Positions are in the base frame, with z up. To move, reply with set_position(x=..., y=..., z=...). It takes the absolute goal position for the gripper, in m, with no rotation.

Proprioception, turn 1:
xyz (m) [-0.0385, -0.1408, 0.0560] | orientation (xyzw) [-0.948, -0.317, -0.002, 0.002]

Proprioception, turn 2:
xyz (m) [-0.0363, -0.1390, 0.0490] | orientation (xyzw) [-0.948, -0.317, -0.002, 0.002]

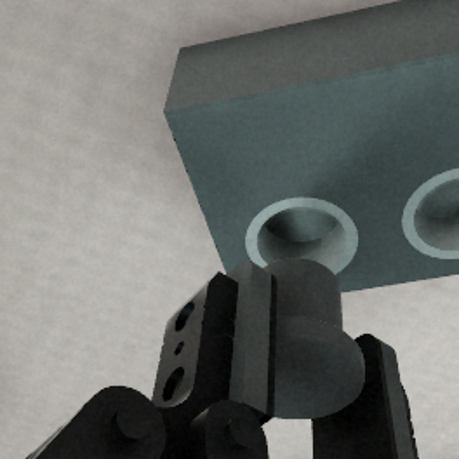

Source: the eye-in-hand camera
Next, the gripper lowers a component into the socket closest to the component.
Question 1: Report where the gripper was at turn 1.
[-0.0385, -0.1408, 0.0560]
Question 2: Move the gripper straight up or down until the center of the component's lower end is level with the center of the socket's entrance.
set_position(x=-0.0363, y=-0.1390, z=0.0310)
